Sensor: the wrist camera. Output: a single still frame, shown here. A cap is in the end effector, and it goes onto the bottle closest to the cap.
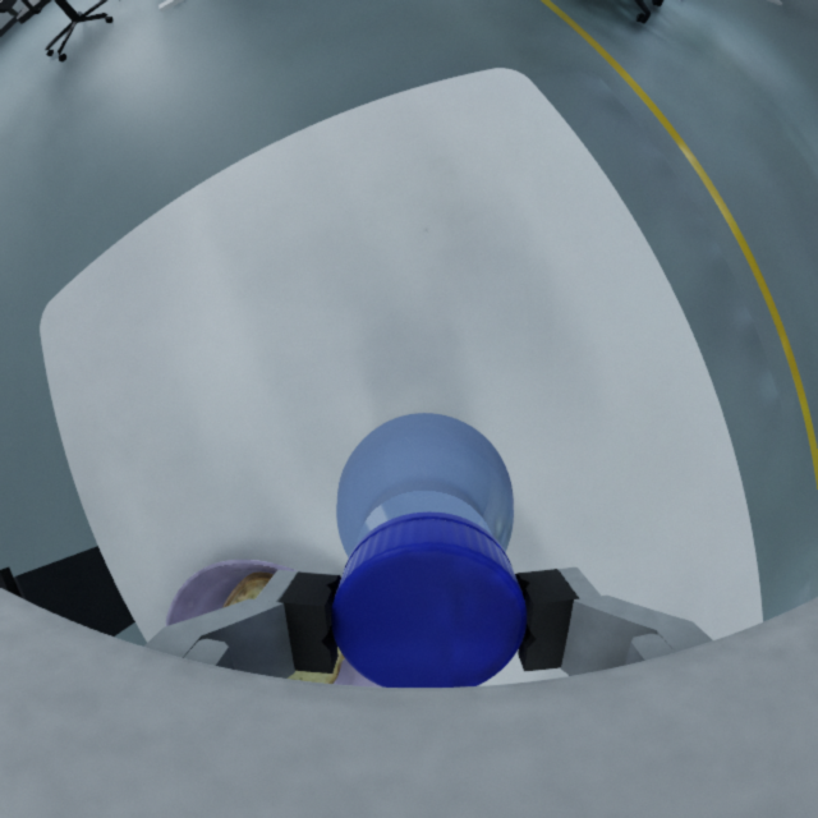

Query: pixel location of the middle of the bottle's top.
(427, 557)

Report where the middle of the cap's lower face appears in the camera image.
(428, 589)

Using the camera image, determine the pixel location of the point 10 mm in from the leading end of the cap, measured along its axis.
(428, 611)

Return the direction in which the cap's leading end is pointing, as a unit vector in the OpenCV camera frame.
[0.04, -0.06, 1.00]

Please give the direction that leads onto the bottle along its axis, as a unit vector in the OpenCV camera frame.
[0.03, 0.03, 1.00]

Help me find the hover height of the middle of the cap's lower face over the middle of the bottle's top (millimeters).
4

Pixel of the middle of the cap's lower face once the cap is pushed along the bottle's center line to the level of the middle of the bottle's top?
(427, 582)

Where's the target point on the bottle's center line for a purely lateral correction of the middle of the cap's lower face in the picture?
(427, 564)

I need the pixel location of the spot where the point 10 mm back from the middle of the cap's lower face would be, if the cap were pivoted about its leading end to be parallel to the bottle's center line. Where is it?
(428, 607)

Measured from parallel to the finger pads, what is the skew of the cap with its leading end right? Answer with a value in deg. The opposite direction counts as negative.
1

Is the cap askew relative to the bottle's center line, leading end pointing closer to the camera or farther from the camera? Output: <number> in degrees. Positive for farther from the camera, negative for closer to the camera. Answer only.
-5

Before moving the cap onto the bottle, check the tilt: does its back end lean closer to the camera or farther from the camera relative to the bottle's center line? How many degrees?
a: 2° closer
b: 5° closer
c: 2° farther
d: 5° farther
d

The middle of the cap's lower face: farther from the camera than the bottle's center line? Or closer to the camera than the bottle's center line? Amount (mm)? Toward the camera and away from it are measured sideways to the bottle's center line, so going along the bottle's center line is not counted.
7 mm farther
